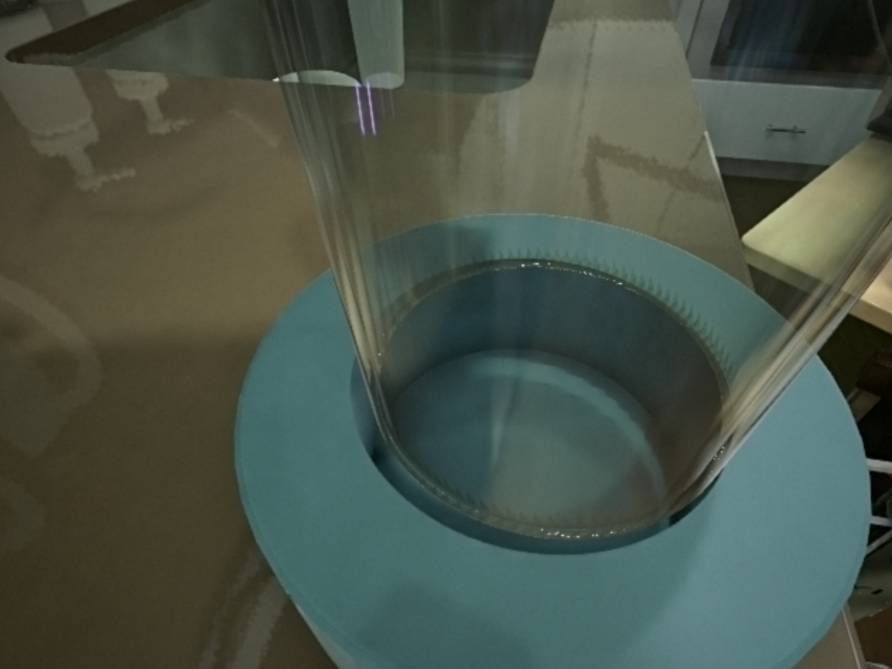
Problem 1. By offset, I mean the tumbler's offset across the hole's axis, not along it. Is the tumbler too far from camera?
No
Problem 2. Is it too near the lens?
Yes
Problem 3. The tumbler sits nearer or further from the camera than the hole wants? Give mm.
Nearer, 2.4 mm.
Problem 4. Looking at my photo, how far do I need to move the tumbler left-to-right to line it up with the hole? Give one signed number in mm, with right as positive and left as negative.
-1.8 mm
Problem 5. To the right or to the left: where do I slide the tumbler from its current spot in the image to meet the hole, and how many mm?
To the left, 1.8 mm
